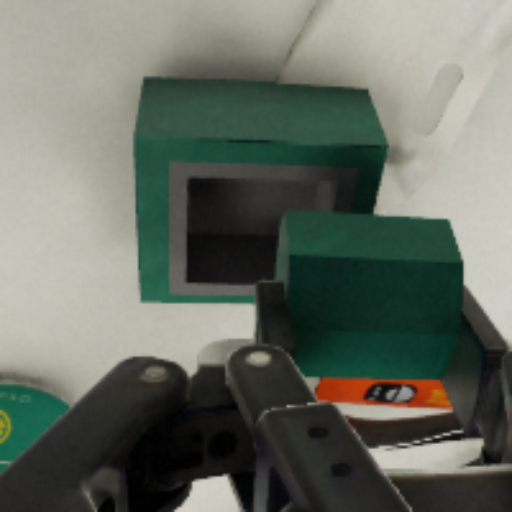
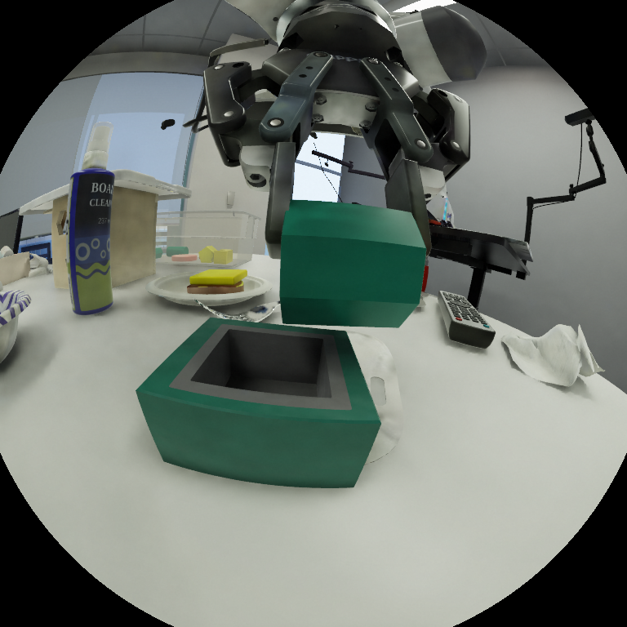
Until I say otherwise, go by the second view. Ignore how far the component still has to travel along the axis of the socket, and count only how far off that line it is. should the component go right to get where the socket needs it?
no
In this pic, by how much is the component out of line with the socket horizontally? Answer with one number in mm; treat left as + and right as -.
-23.7 mm
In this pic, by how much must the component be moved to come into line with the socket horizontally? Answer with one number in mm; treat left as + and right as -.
+23.7 mm
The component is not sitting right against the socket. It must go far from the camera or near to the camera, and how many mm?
Near to the camera, by 9.3 mm.
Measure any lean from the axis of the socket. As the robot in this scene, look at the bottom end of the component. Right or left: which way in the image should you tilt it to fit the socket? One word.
left
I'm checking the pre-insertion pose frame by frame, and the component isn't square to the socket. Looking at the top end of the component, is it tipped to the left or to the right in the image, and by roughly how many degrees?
To the left, about 3°
